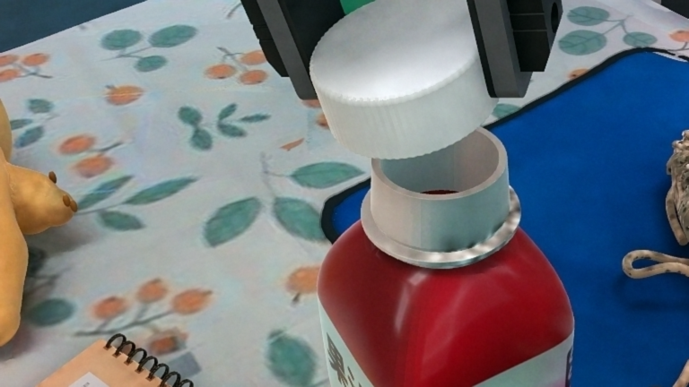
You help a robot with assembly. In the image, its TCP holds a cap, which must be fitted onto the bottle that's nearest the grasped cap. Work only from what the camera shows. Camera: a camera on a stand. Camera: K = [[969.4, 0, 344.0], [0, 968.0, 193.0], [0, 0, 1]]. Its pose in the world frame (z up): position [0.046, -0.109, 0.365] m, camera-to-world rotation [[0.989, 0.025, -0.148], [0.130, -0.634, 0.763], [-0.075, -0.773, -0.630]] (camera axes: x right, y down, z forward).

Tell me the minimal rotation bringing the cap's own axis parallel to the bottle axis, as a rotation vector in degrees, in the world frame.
[-5, 12, 0]

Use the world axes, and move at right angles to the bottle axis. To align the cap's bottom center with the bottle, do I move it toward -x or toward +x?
+x

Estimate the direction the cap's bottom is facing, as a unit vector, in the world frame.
[0.21, 0.09, -0.97]

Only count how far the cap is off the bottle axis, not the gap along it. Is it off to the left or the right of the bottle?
left

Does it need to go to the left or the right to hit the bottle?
right

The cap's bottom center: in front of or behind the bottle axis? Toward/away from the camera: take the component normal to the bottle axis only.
In front

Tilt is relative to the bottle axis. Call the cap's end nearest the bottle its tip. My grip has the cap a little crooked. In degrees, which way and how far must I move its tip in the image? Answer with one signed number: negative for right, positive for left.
12°

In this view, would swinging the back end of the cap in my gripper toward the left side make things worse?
Yes

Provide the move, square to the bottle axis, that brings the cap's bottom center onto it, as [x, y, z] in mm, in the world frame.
[5.1, 4.2, 0.0]

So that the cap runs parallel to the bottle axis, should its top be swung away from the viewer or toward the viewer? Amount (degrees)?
Away, 4 degrees

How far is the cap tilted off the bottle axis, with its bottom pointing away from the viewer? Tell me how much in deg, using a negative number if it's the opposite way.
4
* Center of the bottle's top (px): (438, 156)
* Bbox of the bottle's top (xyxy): [371, 117, 506, 199]
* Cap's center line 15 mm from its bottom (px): (397, 46)
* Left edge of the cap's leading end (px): (329, 116)
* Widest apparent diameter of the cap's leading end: 179 px
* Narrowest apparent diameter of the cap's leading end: 107 px
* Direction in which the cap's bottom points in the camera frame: [0.29, 0.70, 0.65]
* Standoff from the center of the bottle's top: 19.5 mm
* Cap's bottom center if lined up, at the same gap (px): (437, 89)
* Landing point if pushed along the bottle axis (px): (416, 166)
